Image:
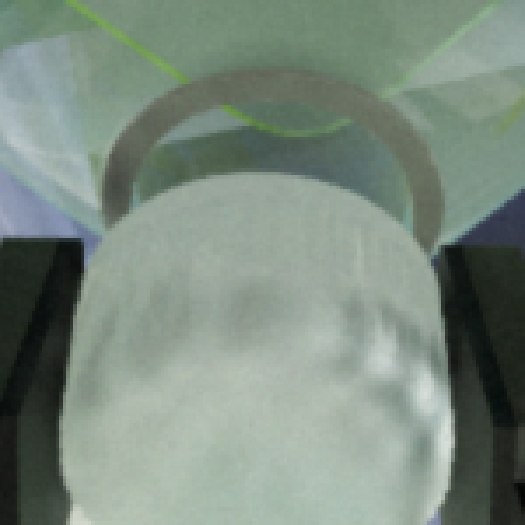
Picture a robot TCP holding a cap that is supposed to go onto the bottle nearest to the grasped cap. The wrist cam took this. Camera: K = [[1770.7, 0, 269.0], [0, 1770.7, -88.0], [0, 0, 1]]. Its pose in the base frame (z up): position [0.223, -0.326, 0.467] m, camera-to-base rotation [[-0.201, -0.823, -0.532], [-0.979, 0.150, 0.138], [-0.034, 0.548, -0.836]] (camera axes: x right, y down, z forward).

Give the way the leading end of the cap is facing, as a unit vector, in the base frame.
[-0.05, 0.03, -1.00]

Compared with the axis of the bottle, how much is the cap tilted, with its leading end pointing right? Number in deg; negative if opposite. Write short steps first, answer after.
Leading end at [259, 313]
10 mm back along its center line: [257, 397]
If it were straight, that would be at [255, 402]
The difference has a component of 2.1 px right
At about 12.02 px/mm, that's 2.1 / 12.02 = 0.2 mm
Its rear end leans asin(0.2 / 10) = 1° that way, so its leading end points left
Answer: -1

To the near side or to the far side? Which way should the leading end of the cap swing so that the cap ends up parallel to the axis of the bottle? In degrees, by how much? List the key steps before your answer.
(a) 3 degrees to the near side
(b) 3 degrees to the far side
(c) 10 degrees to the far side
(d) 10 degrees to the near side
If it were straight, the cap would be seen about 46° from end-on
It's seen about 43° from end-on
Its rear end leans 46 - 43 = 3° to the near side, so its leading end points to the far side
Answer: a

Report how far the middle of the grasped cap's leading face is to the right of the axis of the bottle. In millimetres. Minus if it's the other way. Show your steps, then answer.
Leading end at [259, 313], bottle at [271, 210]
Gap along the axis ≈ 11.3 mm
Pushed straight on, it lands at [264, 224]
Its miss has a component of 6.6 px left
Scale that way ≈ 10.74 px/mm
Offset = 6.6 / 10.74 = 0.6 mm
Answer: -0.6

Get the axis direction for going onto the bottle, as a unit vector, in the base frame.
[0.00, 0.00, -1.00]

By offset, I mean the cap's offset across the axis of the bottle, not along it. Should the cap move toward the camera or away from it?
toward

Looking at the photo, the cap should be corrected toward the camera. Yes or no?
Yes

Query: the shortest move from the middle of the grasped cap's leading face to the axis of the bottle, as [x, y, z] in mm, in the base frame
[1.6, -1.0, 0.0]

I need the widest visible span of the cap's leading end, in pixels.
363

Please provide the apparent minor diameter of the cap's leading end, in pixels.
272

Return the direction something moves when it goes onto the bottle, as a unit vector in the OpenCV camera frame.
[0.03, -0.55, 0.84]

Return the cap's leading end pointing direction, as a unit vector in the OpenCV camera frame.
[0.01, -0.50, 0.86]

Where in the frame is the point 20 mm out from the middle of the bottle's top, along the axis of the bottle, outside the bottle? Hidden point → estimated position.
[263, 375]

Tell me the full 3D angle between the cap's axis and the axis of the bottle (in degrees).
3
